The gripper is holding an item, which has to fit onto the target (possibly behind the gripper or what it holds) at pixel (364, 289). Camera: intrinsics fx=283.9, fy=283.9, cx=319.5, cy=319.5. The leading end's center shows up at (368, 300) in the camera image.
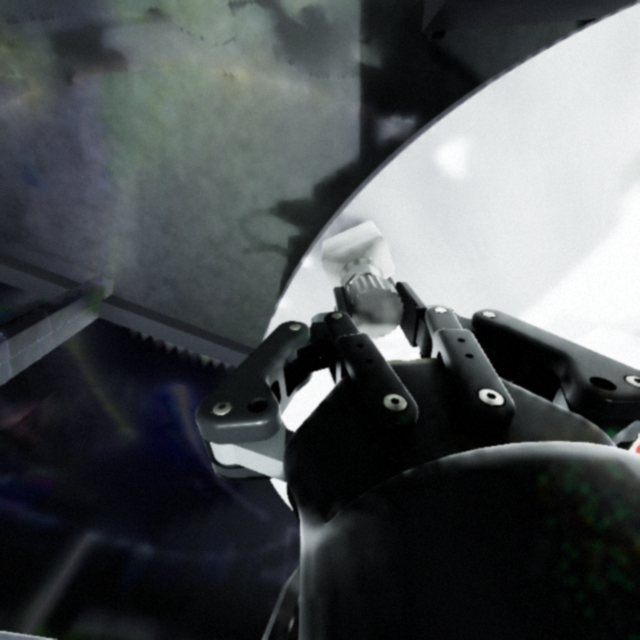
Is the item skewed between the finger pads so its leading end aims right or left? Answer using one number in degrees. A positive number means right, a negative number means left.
-1
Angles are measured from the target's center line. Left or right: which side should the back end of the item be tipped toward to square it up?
Left
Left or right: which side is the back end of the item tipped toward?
Right
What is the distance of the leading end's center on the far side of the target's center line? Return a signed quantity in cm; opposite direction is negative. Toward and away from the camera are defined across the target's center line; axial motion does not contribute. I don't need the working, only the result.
-0.45
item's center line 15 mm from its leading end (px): (373, 311)
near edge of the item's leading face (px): (361, 275)
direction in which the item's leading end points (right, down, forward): [-0.04, -0.48, 0.88]
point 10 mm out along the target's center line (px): (366, 295)
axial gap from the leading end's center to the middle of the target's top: 2.68 cm
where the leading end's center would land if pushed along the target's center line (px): (363, 283)
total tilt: 4°
